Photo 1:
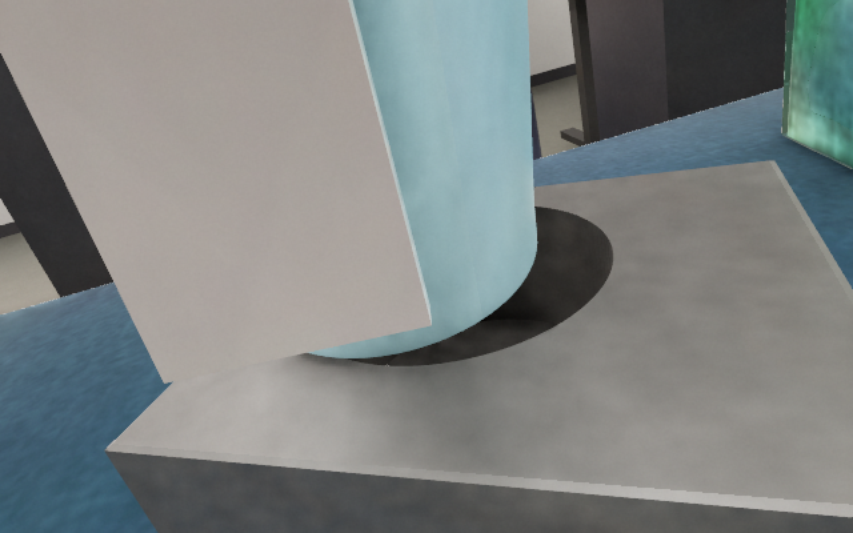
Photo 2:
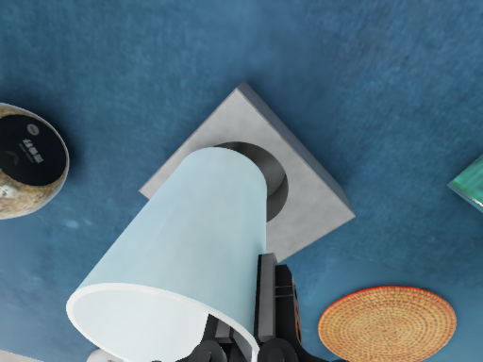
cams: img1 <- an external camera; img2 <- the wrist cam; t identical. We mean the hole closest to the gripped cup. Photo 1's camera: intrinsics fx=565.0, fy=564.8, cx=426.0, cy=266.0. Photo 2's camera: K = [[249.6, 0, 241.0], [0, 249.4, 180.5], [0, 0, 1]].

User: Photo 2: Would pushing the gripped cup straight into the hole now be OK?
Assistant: Not yet. Swing the gripped cup's back end 9 degrees closer to the camera, pivoting on its leading end. Move the gripped cup 12.4 mm right. Then push it straight in.

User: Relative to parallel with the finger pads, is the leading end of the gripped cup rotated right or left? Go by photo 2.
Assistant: right

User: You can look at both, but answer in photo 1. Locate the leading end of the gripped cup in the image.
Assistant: [394, 255]

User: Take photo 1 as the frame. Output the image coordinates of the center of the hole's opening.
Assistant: [452, 268]

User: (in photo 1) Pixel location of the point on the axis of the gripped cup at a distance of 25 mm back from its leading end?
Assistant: [365, 160]

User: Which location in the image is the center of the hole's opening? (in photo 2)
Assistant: [238, 189]

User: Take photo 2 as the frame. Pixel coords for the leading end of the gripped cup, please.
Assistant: [221, 188]

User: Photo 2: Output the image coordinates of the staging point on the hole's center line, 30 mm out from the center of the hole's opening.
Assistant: [232, 211]

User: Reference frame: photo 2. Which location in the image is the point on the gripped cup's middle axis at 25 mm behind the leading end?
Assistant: [212, 211]

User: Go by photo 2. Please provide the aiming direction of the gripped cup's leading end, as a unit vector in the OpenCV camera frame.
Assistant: [0.16, -0.58, 0.80]

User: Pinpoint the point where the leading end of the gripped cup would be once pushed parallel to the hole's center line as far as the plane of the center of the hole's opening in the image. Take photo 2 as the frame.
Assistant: [222, 183]

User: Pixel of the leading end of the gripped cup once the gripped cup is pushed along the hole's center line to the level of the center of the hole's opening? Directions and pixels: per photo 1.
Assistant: [402, 282]
